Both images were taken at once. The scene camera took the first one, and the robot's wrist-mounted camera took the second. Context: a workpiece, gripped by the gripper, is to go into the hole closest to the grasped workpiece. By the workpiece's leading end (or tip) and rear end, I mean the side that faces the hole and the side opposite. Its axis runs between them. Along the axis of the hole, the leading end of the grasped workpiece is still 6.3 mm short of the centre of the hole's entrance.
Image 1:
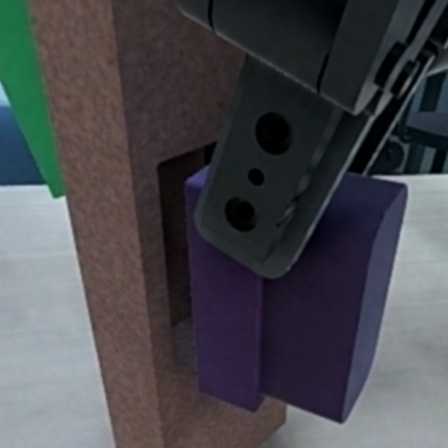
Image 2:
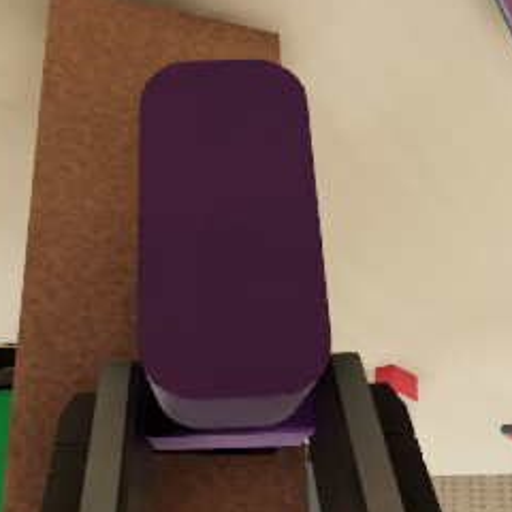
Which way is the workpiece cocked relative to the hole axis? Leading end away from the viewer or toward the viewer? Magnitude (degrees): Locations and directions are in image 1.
11 degrees toward

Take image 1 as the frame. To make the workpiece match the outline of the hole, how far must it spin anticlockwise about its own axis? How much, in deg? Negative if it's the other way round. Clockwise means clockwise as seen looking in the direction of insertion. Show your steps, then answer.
Across its leading end, its midline runs from [221, 155] to [224, 360]
Matched to the hole, that would run from [222, 155] to [224, 361]
So it's rolled about 1° anticlockwise
Final answer: -1

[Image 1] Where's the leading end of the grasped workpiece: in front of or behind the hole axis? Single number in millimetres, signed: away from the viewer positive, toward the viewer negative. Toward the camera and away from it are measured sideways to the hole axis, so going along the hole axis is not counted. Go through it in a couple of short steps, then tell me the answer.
Image 1: leading end at [223, 271], hole at [211, 260]
Image 2: leading end at [223, 315], hole at [207, 324]
Let g be the gap along the axis, d the offset away from image 1's camera, and s the offset downward in image 1
s ≈ 1.4 mm
In image 1 it looks 3.9 mm out along the axis: 0.79 g + 0.61 d = 3.9
In image 2 it looks 2.0 mm across the axis (right is positive): -0.99 d + 0.16 s = 2.0
Solving: g = 6.3 mm, d = -1.8 mm
Final answer: -1.8

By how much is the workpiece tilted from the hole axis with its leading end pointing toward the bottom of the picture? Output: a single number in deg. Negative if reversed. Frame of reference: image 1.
9

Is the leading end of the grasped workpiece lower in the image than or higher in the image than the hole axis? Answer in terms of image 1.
Lower

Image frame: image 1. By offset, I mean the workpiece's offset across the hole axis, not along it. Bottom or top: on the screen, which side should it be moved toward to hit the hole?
top
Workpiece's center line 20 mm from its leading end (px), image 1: [293, 291]
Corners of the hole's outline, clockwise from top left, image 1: [156, 163], [254, 127], [249, 326], [175, 376]
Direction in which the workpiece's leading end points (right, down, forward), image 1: [-0.88, -0.30, 0.38]
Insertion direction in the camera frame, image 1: [-0.74, -0.42, 0.53]
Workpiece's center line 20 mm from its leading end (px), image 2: [225, 274]
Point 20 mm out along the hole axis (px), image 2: [229, 288]
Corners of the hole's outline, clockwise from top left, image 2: [142, 202], [265, 219], [277, 455], [135, 453]
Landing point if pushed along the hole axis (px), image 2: [216, 325]
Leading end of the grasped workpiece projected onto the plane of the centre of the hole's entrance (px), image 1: [206, 263]
